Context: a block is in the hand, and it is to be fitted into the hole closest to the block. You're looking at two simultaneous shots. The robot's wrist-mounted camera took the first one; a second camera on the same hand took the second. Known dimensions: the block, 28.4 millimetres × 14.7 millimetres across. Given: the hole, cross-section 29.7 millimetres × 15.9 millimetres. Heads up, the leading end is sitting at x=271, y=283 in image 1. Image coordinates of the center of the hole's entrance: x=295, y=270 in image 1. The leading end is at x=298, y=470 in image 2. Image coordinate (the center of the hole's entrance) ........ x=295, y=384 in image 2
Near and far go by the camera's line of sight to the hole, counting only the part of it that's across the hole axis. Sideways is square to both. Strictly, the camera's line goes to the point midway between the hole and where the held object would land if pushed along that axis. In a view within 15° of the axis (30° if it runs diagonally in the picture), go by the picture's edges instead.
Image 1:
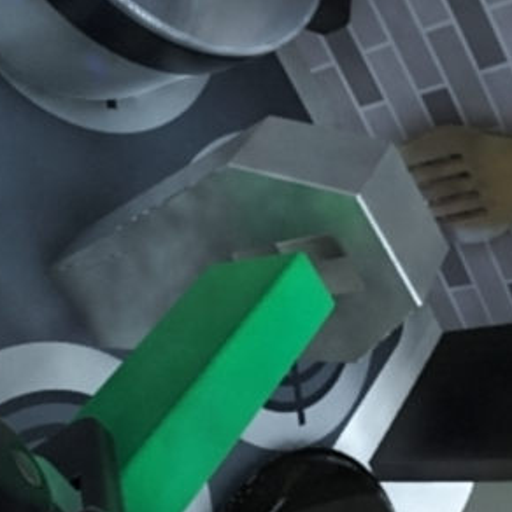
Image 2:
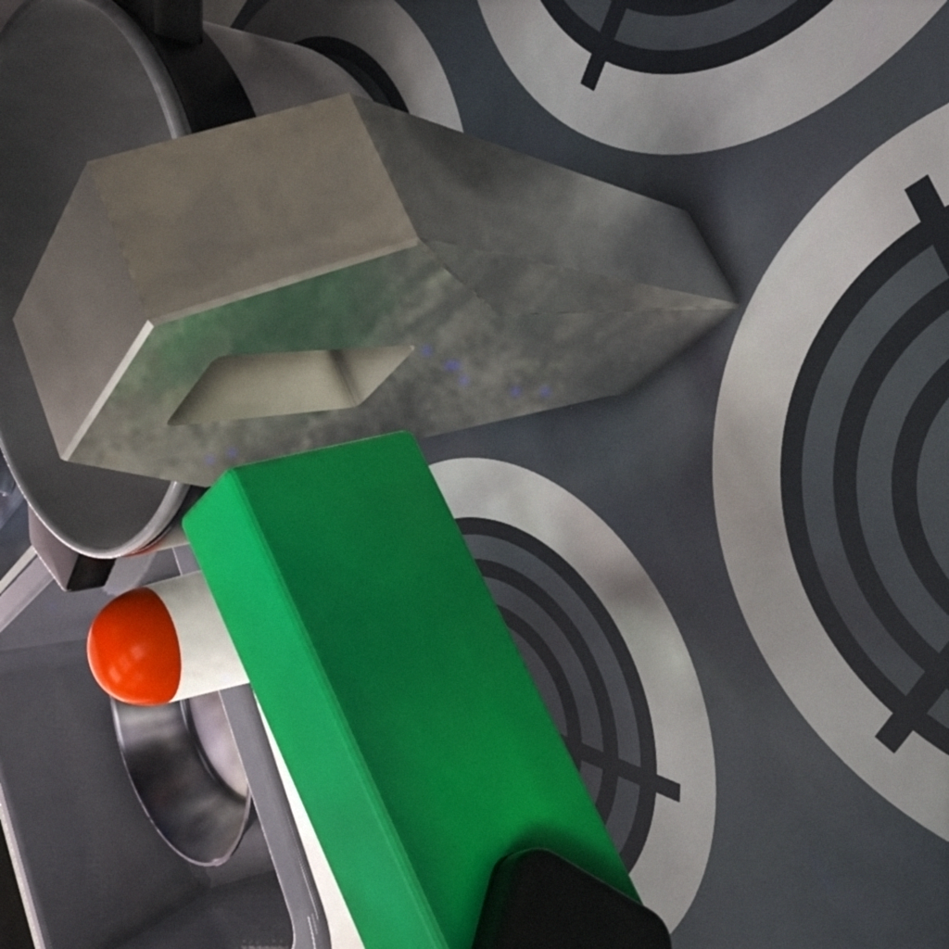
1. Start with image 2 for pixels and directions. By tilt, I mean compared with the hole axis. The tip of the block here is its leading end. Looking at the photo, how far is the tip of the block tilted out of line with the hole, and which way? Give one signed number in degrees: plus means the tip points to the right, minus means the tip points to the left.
-2°
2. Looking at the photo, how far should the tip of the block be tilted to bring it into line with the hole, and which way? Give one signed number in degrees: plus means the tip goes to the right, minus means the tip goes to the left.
2°
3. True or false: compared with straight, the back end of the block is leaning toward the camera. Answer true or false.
false
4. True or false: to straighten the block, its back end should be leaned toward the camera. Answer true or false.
true
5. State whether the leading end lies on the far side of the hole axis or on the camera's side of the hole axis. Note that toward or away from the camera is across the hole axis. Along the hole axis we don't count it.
Far side
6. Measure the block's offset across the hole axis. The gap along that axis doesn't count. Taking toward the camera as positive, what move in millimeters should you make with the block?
2.7 mm
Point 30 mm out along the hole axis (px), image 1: x=231, y=365
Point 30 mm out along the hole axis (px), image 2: x=387, y=602
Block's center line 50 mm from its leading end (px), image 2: x=473, y=850
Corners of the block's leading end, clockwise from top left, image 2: x=225, y=464, x=413, y=424, x=356, y=474, x=174, y=519
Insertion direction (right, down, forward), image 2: [-0.40, -0.88, 0.26]
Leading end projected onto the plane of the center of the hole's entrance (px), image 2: x=271, y=403
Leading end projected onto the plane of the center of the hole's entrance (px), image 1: x=290, y=254
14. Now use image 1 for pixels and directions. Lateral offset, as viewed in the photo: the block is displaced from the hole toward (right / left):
Left
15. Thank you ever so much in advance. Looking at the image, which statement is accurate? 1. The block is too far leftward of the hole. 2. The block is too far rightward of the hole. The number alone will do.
1
